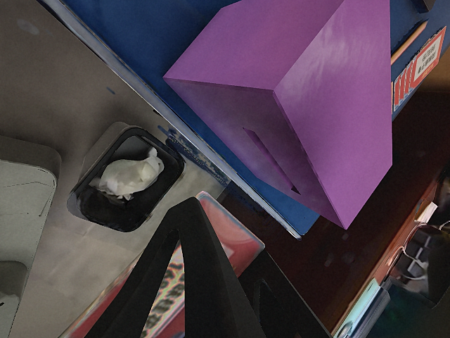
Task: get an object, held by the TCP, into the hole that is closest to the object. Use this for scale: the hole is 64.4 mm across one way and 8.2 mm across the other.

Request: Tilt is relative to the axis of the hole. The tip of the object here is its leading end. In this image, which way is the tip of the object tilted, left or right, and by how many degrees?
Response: Right, 6 degrees
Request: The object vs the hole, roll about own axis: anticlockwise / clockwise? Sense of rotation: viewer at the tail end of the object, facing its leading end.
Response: Anticlockwise
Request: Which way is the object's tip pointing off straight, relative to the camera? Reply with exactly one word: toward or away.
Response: away
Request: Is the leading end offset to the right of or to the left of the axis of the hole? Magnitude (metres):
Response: Right, 0.0018 m
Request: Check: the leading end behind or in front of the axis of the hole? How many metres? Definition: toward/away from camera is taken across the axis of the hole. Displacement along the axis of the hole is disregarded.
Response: Hard to tell from this view: probably between 0.0080 m in front and 0.0020 m behind. I'd look again from closer, or from another side.
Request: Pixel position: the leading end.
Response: x=239, y=221
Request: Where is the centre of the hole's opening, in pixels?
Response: x=276, y=167
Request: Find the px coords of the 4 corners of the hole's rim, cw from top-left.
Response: x=241, y=127, x=254, y=131, x=301, y=195, x=290, y=189
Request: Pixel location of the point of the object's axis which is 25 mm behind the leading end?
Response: x=205, y=258
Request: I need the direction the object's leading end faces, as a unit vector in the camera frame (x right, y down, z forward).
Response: [0.70, -0.71, 0.08]
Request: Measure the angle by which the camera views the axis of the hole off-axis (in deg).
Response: 77°
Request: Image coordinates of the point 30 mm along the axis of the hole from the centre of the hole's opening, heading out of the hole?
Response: x=242, y=212
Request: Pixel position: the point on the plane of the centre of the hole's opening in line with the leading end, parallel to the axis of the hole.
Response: x=280, y=168
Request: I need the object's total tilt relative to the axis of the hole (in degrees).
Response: 6°
